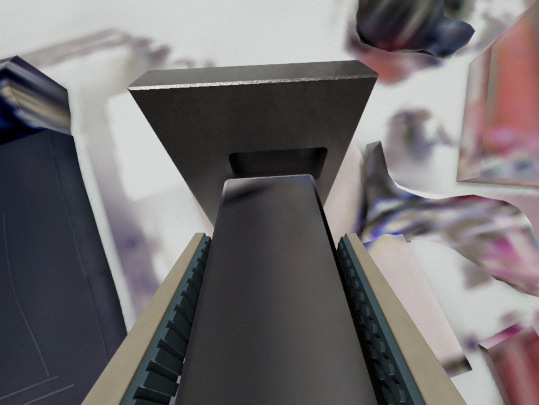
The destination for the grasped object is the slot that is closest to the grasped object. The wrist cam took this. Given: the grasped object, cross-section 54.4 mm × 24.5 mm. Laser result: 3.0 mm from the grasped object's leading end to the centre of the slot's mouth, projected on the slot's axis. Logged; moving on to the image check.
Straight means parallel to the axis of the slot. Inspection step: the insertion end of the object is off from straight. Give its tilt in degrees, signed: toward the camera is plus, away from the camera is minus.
-4°
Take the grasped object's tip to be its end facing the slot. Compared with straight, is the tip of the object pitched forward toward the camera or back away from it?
The tip is pitched back away from the camera.
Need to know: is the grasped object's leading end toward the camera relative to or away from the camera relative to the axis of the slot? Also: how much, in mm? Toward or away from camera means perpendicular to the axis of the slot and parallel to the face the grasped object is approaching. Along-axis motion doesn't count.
Away, 14.3 mm
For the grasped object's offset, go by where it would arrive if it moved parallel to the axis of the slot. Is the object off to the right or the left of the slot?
It's off to the left.
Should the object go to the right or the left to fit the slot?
It should go to the right.
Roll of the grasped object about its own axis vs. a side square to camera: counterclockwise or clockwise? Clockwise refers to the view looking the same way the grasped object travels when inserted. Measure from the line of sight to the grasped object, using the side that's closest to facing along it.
Counterclockwise
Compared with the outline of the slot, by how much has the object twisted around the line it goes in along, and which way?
Anticlockwise, 2°.
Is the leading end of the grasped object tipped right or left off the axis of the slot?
Right
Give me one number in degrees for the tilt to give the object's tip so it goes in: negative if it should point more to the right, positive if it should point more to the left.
+2°
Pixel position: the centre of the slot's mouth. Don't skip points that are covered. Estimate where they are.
[278, 168]
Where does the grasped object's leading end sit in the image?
[269, 189]
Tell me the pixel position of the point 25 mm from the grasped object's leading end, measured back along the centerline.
[270, 220]
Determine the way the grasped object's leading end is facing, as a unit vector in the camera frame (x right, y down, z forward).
[-0.03, -0.75, 0.66]
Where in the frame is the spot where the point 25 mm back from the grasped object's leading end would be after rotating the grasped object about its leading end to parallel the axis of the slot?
[272, 221]
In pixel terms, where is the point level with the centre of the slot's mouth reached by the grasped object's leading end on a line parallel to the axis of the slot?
[269, 185]
